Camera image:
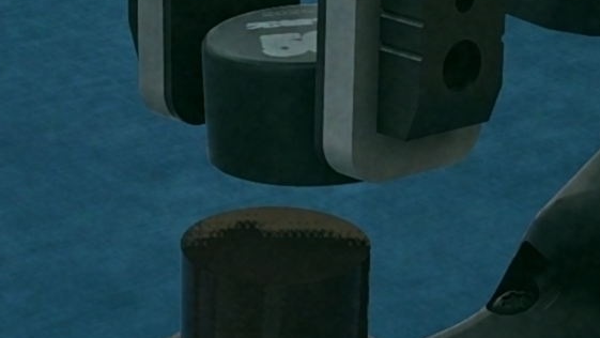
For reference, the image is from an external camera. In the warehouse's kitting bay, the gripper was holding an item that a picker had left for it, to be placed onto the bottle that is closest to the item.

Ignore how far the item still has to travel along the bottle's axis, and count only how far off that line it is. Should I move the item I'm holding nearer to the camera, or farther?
I should move it nearer.
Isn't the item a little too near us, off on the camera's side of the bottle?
No
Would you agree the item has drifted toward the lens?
No
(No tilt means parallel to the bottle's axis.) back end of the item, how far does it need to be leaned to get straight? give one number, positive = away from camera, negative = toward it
-4°
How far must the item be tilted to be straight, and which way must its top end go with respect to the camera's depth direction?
4 degrees, top end toward the camera
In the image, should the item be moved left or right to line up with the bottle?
Left
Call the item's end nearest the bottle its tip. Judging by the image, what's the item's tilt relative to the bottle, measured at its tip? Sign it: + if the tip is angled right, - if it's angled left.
3°
